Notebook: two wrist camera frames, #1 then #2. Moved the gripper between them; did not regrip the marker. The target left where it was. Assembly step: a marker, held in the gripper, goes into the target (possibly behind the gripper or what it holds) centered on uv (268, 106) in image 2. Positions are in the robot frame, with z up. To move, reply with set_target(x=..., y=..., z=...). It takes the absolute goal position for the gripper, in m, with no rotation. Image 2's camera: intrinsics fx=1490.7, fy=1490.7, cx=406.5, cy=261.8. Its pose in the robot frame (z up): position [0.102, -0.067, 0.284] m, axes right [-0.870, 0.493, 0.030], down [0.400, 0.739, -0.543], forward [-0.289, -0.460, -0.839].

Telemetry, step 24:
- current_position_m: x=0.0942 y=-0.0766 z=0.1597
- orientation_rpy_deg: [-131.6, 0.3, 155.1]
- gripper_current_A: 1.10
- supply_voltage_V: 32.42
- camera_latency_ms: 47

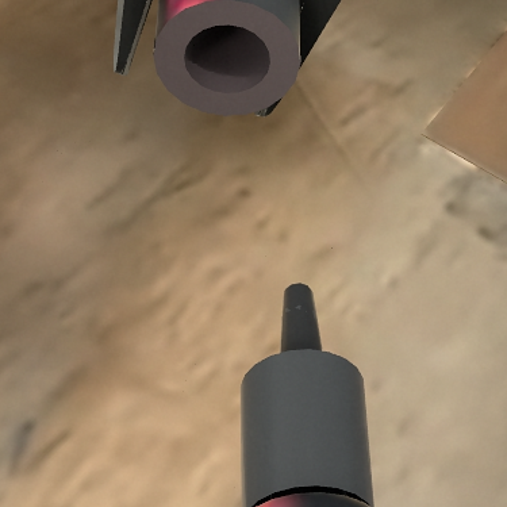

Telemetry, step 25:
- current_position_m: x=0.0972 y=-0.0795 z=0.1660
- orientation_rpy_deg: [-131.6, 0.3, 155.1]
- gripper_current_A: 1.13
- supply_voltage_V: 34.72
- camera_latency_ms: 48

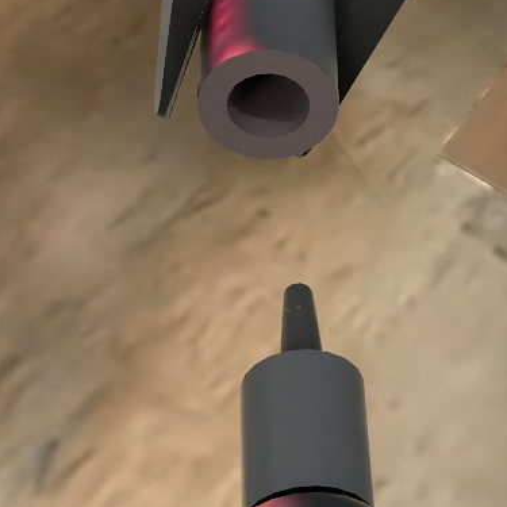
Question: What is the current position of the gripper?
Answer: x=0.0972 y=-0.0795 z=0.1660

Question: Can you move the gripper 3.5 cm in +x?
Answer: set_target(x=0.1322, y=-0.0795, z=0.1660)

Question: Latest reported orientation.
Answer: [-131.6, 0.3, 155.1]

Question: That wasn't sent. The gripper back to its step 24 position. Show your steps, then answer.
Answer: Now at x=0.0972 y=-0.0795 z=0.1660
Move by x=-0.0030 y=0.0029 z=-0.0063
x: 0.0972 - 0.0030 = 0.0942
y: -0.0795 + 0.0029 = -0.0766
z: 0.1660 - 0.0063 = 0.1597
=> set_target(x=0.0942, y=-0.0766, z=0.1597)
